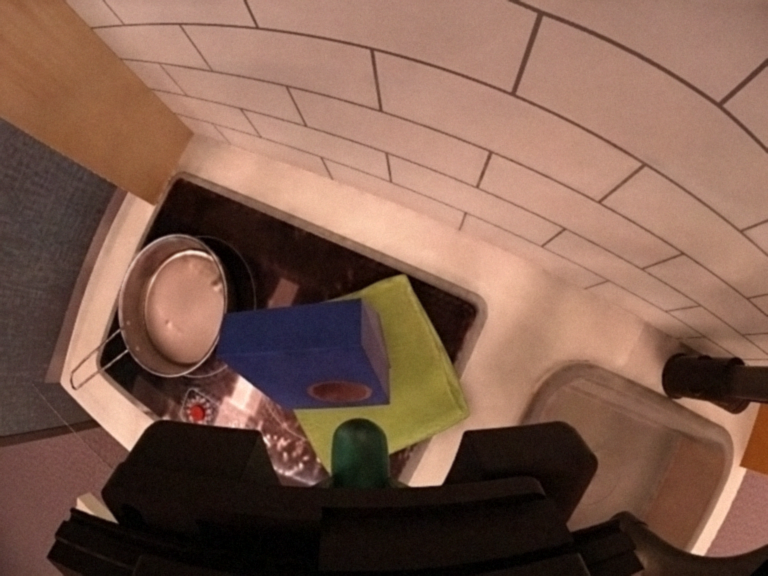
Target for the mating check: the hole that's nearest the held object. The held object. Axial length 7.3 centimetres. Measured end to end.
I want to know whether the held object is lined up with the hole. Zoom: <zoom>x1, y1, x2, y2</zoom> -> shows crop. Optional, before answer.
<zoom>290, 340, 440, 490</zoom>
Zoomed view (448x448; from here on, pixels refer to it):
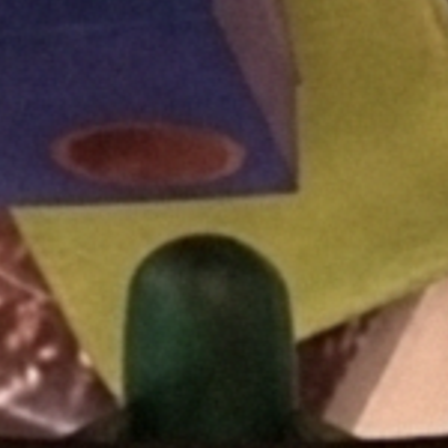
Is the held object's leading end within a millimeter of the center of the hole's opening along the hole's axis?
No
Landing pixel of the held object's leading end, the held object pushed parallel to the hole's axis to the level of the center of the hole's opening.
(206, 152)
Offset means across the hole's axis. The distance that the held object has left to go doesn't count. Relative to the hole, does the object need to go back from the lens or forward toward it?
Back from the lens, 2.9 mm.
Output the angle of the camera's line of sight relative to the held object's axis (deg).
74°
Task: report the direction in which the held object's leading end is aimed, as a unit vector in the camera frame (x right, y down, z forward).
[-0.02, -0.81, 0.59]
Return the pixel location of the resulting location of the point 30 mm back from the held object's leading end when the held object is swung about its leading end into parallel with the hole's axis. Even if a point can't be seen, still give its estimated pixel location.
(208, 421)
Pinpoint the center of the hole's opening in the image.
(148, 157)
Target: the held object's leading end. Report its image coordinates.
(206, 235)
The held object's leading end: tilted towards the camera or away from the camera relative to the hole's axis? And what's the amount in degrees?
Away, 1°
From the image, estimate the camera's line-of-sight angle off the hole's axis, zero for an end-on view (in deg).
71°
